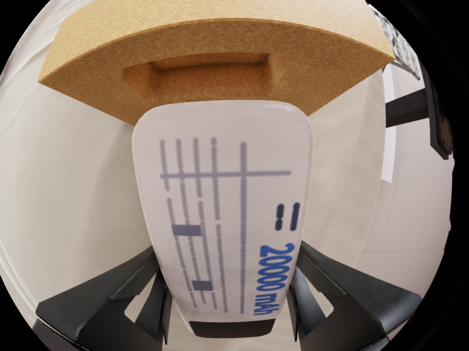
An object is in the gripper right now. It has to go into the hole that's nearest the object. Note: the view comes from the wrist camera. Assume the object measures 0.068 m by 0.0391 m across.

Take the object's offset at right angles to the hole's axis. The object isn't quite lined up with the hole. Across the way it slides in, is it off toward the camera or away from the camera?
toward
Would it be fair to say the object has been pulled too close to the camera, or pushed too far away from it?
pulled
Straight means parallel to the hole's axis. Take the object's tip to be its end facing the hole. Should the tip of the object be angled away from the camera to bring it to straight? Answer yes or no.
yes
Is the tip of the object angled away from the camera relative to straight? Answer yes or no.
no
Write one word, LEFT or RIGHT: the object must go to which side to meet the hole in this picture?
LEFT
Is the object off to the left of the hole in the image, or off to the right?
It's off to the right.
